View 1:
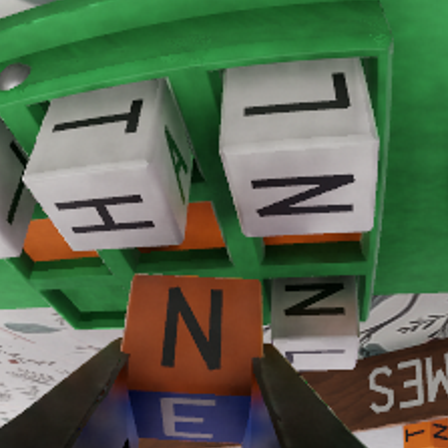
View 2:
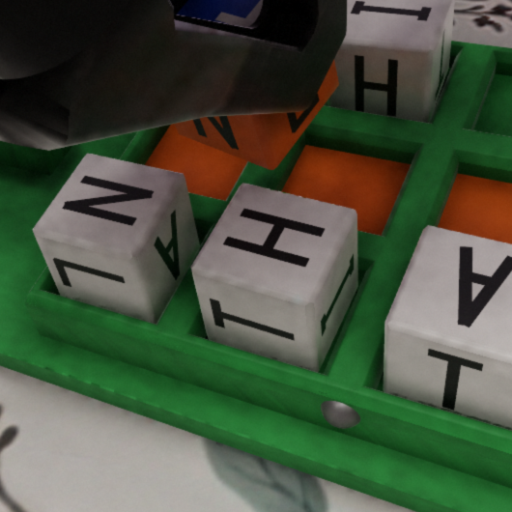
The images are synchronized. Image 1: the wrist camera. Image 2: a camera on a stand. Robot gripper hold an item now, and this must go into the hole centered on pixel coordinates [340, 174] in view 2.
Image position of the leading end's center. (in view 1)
[196, 310]
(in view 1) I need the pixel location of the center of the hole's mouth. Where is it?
[169, 241]
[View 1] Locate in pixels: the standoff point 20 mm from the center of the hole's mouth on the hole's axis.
[158, 328]
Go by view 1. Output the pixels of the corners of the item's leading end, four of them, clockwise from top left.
[132, 269], [262, 275], [249, 344], [142, 339]
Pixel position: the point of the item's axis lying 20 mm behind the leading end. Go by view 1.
[189, 419]
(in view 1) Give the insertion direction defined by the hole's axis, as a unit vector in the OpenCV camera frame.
[0.10, -0.90, 0.43]
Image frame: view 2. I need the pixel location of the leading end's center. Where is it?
[258, 110]
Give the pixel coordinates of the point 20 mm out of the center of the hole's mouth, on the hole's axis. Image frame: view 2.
[337, 89]
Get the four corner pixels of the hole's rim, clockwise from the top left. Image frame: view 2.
[301, 122], [422, 143], [384, 234], [256, 206]
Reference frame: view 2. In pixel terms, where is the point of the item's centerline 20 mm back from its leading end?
[229, 19]
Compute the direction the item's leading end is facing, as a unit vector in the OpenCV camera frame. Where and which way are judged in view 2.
[0.30, 0.53, 0.79]
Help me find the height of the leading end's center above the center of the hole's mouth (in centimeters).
2.1 cm
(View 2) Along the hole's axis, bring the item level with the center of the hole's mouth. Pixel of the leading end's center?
[268, 201]
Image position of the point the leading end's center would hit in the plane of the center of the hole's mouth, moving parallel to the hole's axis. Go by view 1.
[205, 209]
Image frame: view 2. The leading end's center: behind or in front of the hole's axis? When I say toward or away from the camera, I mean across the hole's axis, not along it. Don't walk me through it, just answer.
In front
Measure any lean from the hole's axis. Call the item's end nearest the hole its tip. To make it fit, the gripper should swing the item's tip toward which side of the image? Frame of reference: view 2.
Left
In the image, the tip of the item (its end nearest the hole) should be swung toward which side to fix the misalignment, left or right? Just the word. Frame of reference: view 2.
left
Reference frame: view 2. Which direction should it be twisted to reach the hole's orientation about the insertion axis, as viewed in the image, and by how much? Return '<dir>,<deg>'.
counterclockwise,13
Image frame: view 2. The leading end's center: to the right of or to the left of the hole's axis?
Left
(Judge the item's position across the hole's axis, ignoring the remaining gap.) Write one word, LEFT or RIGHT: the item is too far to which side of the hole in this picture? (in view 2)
LEFT
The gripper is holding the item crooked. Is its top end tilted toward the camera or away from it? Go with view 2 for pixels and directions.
toward
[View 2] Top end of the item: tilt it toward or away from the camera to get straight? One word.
away
